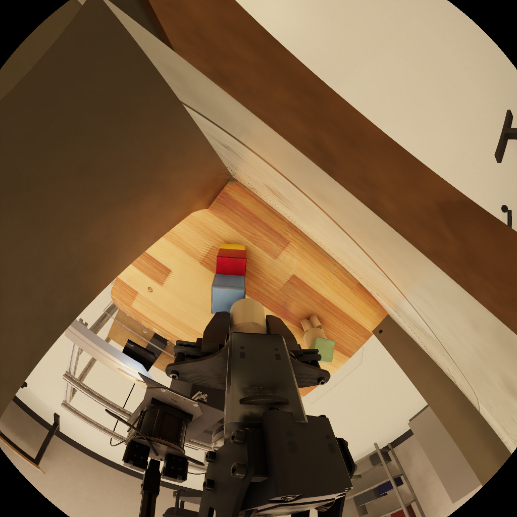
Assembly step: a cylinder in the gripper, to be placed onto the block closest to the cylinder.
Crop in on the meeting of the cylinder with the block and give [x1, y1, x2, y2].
[210, 220, 330, 340]
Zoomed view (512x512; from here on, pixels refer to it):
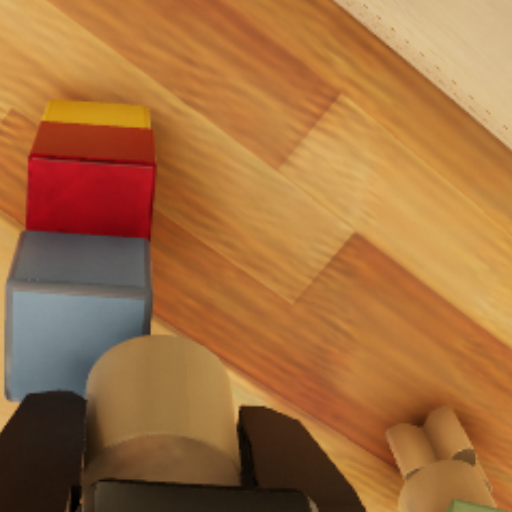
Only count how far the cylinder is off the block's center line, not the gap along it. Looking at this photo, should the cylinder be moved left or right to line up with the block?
It should be moved left.
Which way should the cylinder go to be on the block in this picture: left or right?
left
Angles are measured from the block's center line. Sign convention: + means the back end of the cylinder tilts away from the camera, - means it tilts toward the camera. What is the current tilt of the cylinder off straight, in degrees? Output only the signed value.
+8
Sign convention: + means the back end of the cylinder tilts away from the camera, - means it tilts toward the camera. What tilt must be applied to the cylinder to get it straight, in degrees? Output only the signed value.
-8
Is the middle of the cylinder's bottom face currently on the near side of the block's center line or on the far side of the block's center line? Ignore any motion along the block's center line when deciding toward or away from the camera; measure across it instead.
far side
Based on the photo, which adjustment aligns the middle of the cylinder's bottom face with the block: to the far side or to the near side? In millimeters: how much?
near side, 4.4 mm
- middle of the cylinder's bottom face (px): (158, 391)
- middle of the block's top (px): (76, 350)
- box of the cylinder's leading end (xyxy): [86, 332, 231, 444]
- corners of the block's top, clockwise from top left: (4, 281), (154, 291), (144, 413), (3, 404)
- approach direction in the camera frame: [-0.08, -0.31, 0.95]
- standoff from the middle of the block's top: 8.3 mm
